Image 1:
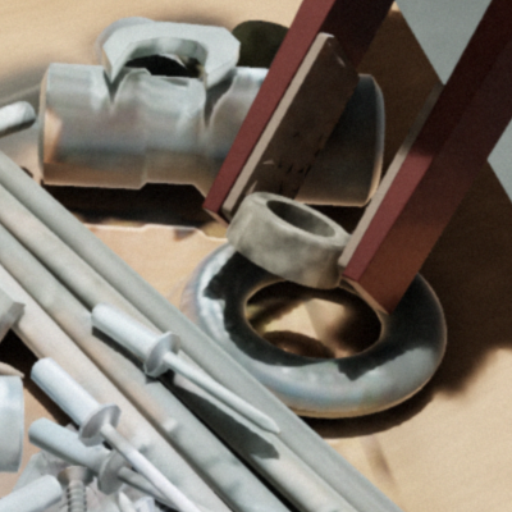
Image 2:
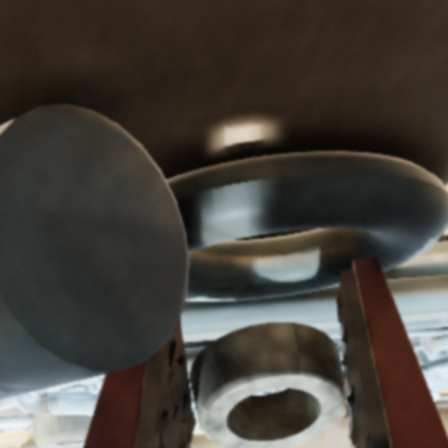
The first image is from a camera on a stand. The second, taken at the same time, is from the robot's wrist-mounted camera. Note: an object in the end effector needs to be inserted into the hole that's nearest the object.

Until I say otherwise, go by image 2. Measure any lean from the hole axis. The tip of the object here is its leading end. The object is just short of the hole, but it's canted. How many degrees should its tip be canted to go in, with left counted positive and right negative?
-3°

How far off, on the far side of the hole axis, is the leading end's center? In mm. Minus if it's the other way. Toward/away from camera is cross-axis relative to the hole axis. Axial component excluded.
9

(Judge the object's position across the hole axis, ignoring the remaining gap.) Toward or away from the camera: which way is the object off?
Away from the camera

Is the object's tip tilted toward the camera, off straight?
No.

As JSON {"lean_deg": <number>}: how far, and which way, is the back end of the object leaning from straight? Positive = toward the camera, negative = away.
{"lean_deg": 26}
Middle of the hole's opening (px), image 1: (316, 299)
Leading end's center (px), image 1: (282, 257)
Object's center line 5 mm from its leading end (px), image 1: (293, 234)
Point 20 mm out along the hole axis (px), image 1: (331, 217)
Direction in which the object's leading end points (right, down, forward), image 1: [-0.41, 0.87, 0.27]
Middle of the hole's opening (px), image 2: (277, 266)
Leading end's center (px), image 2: (265, 369)
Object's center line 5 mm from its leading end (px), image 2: (270, 396)
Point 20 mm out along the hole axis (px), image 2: (296, 403)
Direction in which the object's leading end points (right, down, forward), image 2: [-0.15, -0.76, 0.63]
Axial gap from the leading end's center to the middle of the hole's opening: 13 mm
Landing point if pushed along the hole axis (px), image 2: (253, 283)
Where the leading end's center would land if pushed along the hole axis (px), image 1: (273, 312)

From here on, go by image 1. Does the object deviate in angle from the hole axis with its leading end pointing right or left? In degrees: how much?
15° left
